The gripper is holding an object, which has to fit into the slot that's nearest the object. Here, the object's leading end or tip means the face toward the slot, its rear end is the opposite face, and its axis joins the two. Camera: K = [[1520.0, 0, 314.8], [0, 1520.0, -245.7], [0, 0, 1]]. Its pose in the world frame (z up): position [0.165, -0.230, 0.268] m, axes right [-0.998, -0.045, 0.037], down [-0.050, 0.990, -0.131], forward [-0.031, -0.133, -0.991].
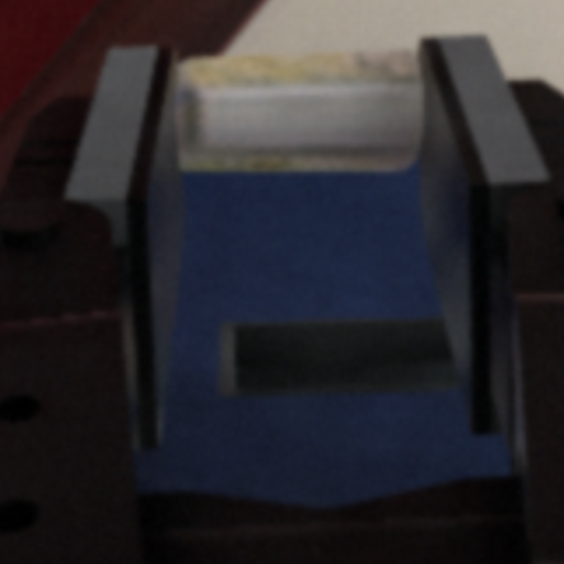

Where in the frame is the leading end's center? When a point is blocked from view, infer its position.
[296, 159]

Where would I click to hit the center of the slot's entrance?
[363, 354]

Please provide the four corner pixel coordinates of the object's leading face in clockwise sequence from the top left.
[179, 145], [408, 135], [416, 173], [178, 183]

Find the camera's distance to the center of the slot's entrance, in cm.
19.5 cm

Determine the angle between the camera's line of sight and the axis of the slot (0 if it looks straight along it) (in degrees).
47 degrees

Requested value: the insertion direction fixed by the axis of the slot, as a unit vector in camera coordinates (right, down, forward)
[-0.01, 0.93, 0.37]

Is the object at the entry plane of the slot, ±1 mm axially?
No

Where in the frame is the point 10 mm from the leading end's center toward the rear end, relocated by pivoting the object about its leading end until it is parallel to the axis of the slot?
[296, 78]

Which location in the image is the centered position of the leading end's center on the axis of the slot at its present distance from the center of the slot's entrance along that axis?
[368, 112]

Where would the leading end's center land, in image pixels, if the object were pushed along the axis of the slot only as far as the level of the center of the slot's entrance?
[296, 408]

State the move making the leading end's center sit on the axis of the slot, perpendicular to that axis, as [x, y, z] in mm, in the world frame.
[-8.0, -4.5, -7.0]

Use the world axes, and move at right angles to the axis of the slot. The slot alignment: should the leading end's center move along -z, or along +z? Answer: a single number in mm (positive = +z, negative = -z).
-7.0

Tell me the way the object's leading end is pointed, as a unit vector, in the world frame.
[-0.05, 0.85, -0.53]

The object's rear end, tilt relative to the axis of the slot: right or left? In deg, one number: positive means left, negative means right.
0

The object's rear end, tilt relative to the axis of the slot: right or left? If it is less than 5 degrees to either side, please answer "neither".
neither

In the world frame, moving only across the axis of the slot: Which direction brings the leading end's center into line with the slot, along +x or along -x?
-x

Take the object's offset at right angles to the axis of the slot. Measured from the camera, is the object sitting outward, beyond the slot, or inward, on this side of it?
Inward

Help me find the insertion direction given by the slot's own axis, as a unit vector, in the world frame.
[-0.05, 0.87, -0.49]

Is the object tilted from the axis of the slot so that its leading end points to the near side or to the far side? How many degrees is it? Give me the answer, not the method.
Far side, 2 degrees

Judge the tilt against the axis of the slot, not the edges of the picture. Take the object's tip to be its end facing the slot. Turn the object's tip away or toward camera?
toward

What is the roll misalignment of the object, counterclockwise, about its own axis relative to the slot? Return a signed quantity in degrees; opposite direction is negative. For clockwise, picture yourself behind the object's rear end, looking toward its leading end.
2

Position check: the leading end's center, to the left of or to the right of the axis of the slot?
Left
